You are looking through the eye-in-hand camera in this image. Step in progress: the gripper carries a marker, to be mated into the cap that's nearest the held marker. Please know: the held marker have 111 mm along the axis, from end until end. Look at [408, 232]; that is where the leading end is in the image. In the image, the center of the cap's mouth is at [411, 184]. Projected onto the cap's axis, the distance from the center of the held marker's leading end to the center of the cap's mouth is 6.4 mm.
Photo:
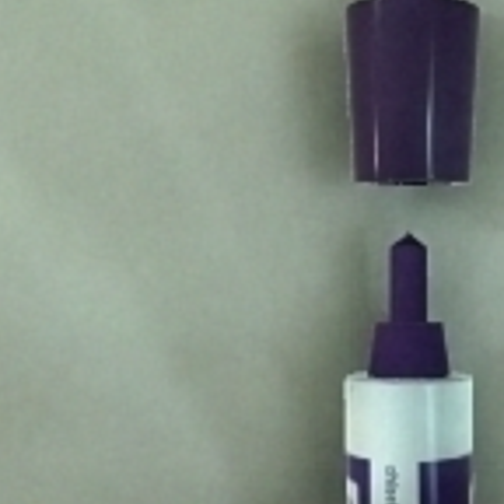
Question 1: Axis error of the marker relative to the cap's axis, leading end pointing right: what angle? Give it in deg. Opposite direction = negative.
0
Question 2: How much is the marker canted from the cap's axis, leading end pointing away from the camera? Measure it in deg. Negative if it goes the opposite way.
4
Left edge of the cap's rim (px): [370, 184]
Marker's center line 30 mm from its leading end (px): [409, 456]
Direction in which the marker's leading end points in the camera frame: [0.00, -0.99, 0.15]
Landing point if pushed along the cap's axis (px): [408, 183]
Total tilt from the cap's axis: 4°
